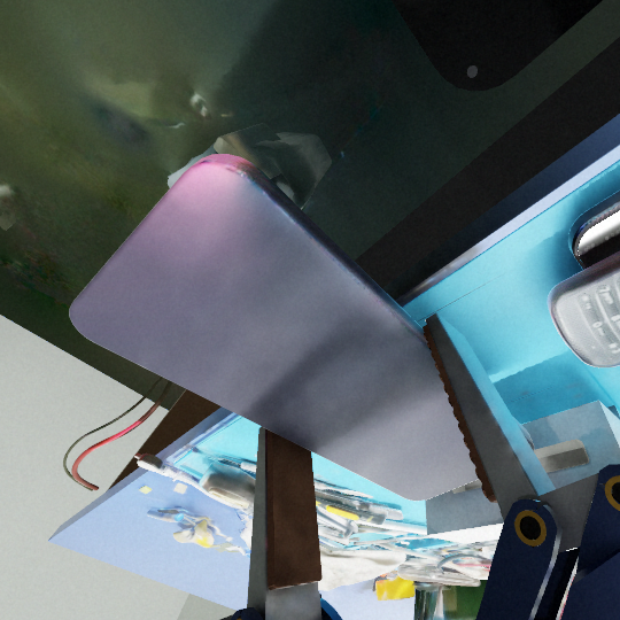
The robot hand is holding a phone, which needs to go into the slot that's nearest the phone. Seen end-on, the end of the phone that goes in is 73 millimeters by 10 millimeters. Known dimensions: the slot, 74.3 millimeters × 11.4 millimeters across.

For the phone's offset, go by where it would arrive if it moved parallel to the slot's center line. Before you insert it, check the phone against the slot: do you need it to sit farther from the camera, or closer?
Closer
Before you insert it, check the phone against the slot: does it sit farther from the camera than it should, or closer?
Farther
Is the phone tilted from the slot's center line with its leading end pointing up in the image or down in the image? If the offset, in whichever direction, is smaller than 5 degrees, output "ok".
Down
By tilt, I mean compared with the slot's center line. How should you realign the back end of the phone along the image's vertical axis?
Tilt it down
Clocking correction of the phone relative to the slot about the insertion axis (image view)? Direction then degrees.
CW 9 deg
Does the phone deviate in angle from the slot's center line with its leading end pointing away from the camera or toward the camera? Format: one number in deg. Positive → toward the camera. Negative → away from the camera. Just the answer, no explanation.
-1
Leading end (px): (472, 472)
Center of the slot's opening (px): (511, 468)
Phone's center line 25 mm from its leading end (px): (446, 454)
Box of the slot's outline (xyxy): [450, 437, 590, 493]
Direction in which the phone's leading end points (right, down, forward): [0.62, 0.58, 0.52]
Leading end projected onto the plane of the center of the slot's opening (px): (484, 477)
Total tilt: 7 degrees
